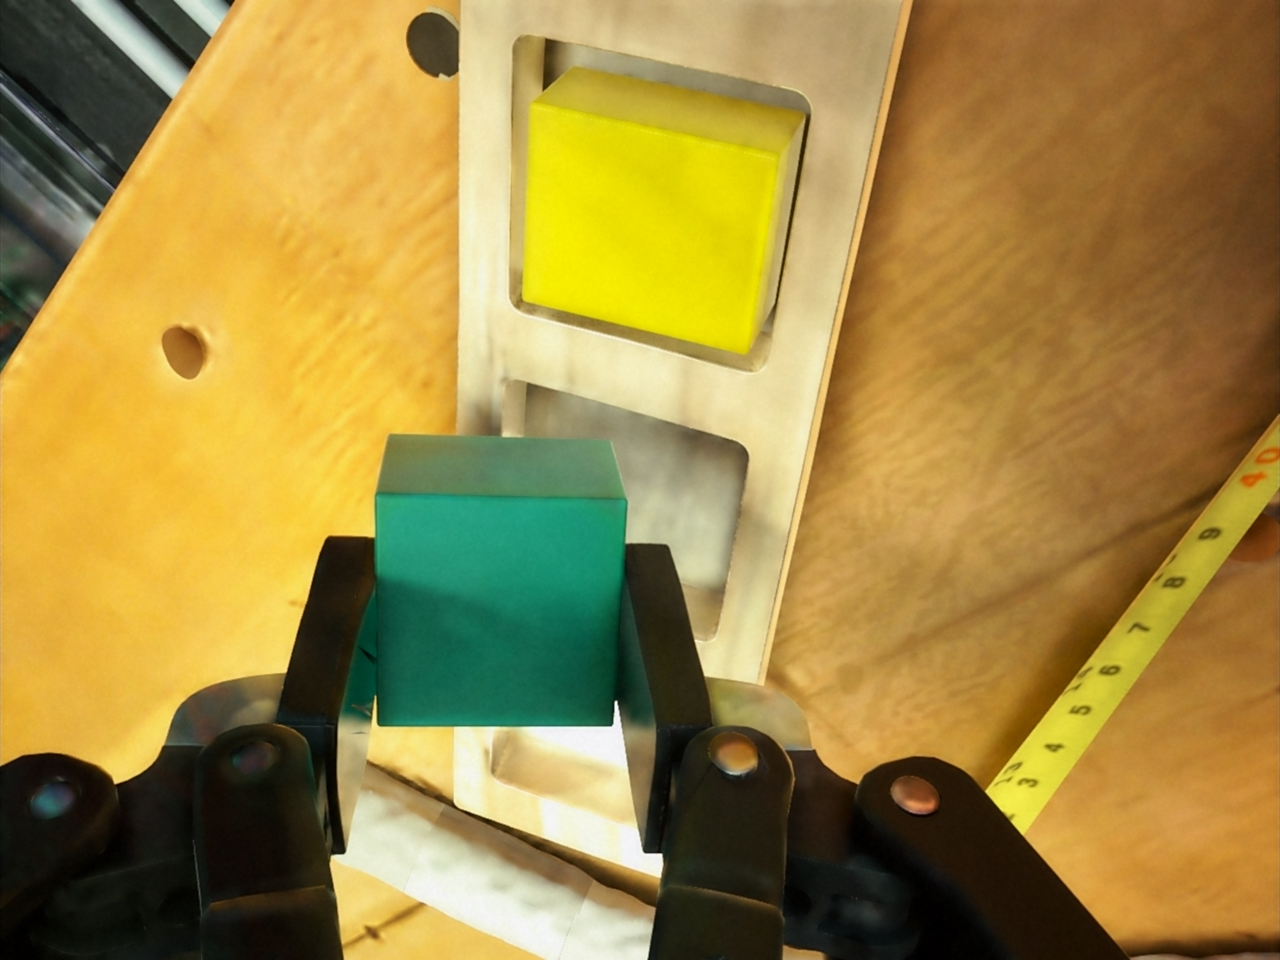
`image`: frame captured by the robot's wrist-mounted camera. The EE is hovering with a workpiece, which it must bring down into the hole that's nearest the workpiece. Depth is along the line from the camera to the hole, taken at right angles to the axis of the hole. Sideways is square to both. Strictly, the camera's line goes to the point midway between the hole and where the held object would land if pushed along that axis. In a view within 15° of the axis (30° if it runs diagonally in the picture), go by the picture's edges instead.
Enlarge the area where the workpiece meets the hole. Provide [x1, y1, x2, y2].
[130, 80, 860, 810]
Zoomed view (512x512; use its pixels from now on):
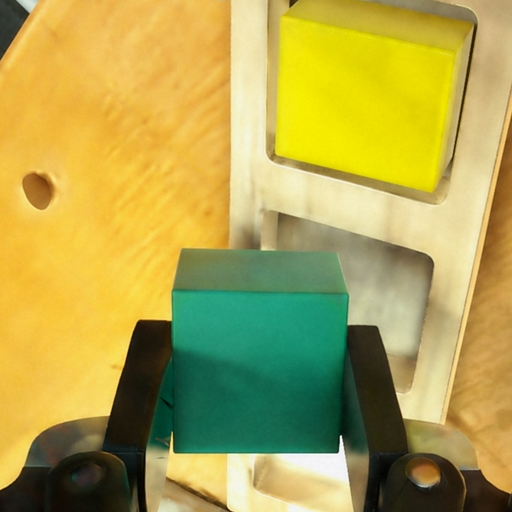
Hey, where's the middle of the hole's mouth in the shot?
(339, 305)
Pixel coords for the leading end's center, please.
(258, 325)
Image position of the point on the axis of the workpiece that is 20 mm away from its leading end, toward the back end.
(259, 368)
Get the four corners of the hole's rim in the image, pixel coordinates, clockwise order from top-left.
(262, 206), (437, 255), (410, 396), (256, 348)
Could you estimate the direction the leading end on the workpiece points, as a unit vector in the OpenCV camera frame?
[-0.11, -0.36, 0.93]
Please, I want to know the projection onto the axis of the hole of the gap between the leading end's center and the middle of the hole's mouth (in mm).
13 mm
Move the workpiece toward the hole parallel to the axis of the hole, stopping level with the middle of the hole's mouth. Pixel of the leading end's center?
(283, 290)
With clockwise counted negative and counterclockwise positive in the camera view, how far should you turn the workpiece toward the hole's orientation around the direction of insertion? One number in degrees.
-3.8°
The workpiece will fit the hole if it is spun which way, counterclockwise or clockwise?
clockwise
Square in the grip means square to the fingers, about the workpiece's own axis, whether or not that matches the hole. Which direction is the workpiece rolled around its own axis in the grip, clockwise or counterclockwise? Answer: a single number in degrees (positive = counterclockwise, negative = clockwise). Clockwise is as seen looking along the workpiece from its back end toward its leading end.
0.0
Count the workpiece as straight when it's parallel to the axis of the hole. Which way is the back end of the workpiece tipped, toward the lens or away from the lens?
Toward the lens
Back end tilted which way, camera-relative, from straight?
Toward the camera.
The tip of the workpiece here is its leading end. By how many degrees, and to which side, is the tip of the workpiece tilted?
15.0° to the left
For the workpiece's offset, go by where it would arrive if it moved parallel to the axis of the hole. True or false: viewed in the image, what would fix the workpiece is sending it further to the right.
True
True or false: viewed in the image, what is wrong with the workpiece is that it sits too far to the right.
False
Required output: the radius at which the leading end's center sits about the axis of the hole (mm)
13 mm
